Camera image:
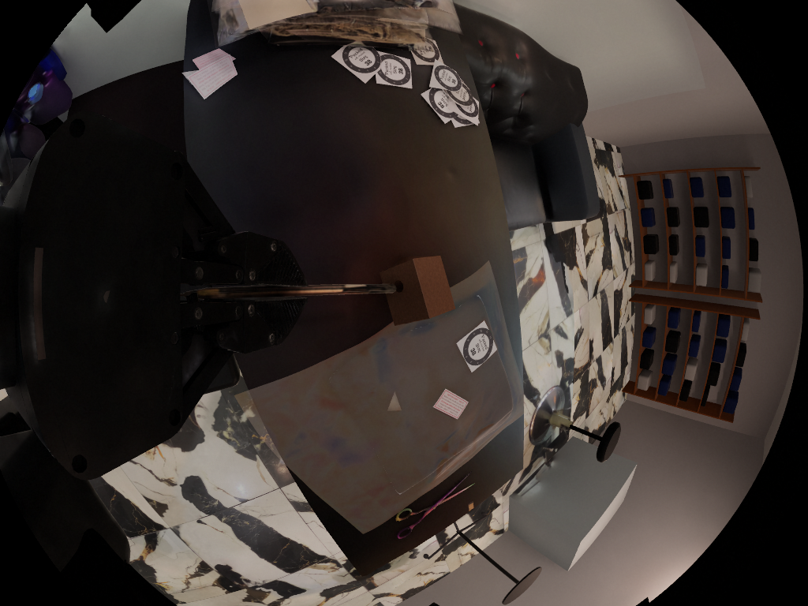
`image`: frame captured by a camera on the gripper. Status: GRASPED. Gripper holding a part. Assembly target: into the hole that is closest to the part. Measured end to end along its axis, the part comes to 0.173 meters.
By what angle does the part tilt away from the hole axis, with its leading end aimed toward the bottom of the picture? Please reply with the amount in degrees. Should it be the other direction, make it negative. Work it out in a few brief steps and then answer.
Leading end at (394, 288)
50 mm back along its center line: (343, 289)
If it were straight, that would be at (349, 298)
The difference has a component of 10.0 px toward the top of the picture
At about 1.32 px/mm, that's 10.0 / 1.32 = 7.6 mm
Its rear end leans asin(7.6 / 50) = 9° that way, so its leading end points toward the bottom of the picture
=> 9

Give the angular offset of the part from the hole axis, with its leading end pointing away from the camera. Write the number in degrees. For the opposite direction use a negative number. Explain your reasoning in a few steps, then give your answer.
If it were straight, the part would be seen about 44° from end-on
It's seen about 51° from end-on
Its rear end leans 51 - 44 = 7° further from the camera, so its leading end points nearer to the camera
=> -7

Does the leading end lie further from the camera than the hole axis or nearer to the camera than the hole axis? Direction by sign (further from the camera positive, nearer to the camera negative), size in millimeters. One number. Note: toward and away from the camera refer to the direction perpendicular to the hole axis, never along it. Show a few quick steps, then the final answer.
Leading end at (394, 288), hole at (398, 286)
Gap along the axis ≈ 8.4 mm
Pushed straight in, it lands at (400, 286)
Its miss has a component of 2.0 px nearer to the camera
Scale that way ≈ 0.83 px/mm
Offset = 2.0 / 0.83 = 2.4 mm
=> -2.4
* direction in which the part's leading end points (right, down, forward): [0.76, -0.05, 0.65]
